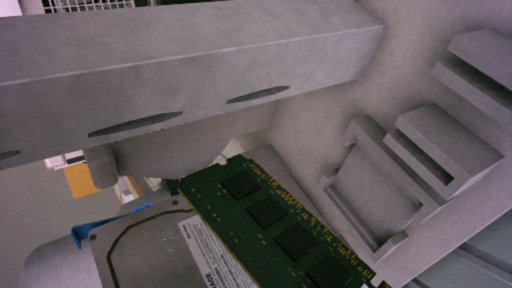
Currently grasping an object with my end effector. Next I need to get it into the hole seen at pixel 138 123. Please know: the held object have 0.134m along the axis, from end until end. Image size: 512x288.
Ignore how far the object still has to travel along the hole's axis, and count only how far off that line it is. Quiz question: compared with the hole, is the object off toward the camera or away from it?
Away from it
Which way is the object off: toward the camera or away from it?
Away from the camera, 12 mm.
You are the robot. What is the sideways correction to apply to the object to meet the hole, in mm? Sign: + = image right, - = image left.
-14 mm
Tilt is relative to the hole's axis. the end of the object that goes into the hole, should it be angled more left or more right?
right
